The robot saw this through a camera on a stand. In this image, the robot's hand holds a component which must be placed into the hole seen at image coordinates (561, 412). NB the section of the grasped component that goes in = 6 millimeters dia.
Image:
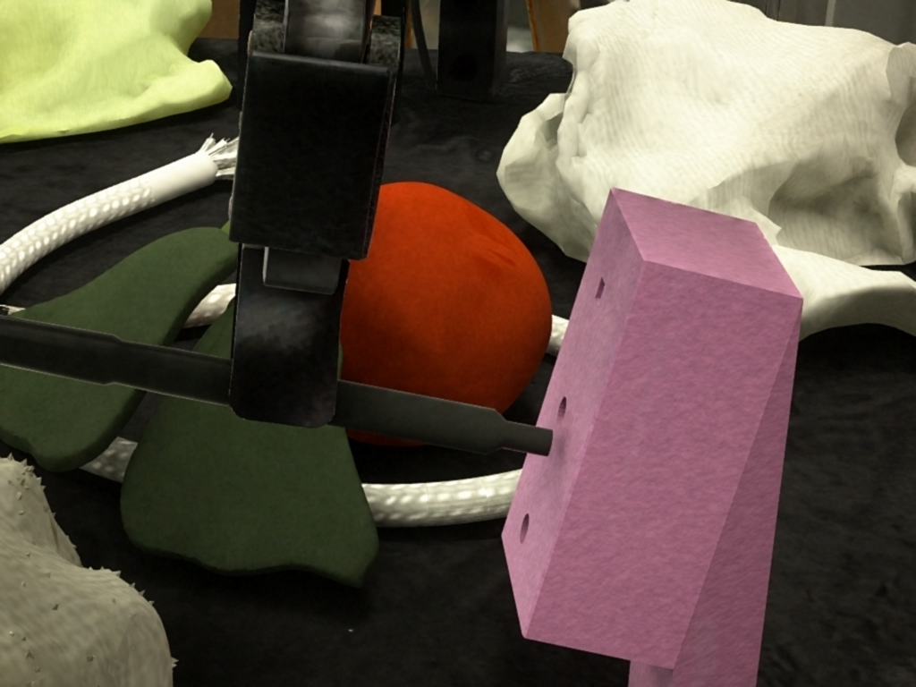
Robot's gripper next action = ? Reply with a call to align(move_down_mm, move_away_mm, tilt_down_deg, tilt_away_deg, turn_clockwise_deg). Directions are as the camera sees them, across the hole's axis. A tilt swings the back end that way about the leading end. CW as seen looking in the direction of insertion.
align(-7.1, 7.4, -2, -4, 0)

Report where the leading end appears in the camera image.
[549, 443]

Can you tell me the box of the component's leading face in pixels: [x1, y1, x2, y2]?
[546, 429, 553, 456]

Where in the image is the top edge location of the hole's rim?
[565, 396]

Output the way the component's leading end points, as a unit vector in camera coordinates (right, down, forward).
[0.98, 0.19, 0.11]

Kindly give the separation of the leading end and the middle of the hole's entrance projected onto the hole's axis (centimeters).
0.27 cm

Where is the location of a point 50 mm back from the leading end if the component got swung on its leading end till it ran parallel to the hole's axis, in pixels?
[325, 392]

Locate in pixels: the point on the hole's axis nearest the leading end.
[549, 409]

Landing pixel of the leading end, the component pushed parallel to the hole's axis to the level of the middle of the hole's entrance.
[561, 445]
